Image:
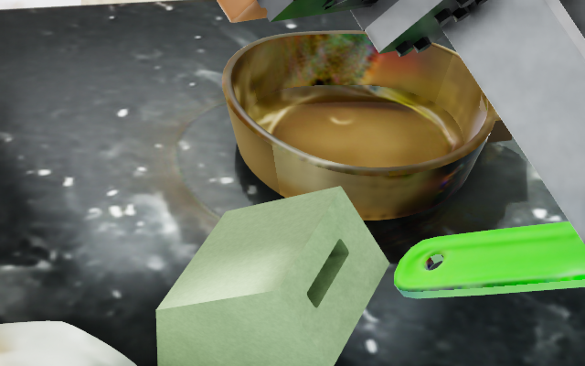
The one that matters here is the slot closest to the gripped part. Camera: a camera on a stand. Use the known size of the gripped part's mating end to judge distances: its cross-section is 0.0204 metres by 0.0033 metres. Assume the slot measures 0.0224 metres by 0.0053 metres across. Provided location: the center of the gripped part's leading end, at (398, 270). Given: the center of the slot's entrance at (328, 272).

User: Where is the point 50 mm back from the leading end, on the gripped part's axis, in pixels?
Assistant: (574, 253)
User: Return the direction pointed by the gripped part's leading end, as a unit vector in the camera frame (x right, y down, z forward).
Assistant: [-0.78, 0.12, 0.62]
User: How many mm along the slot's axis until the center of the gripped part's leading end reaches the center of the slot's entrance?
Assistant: 12.6 mm
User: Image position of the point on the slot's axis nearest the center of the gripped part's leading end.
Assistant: (367, 266)
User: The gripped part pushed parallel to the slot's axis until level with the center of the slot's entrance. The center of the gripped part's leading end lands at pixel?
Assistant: (360, 276)
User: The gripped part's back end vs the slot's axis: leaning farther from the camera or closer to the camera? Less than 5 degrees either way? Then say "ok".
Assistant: ok
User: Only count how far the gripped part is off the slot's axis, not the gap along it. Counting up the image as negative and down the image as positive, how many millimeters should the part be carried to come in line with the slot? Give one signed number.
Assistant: -2.4 mm
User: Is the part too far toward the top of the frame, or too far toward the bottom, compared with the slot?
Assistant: Too far toward the bottom
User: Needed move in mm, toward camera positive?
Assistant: 13.4 mm
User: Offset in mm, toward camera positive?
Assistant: -13.4 mm
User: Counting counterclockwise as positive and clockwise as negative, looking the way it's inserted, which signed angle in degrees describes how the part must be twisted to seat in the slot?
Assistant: -5°
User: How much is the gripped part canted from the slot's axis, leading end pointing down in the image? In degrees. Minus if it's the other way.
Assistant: -3
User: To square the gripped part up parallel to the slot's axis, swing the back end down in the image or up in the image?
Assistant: Up
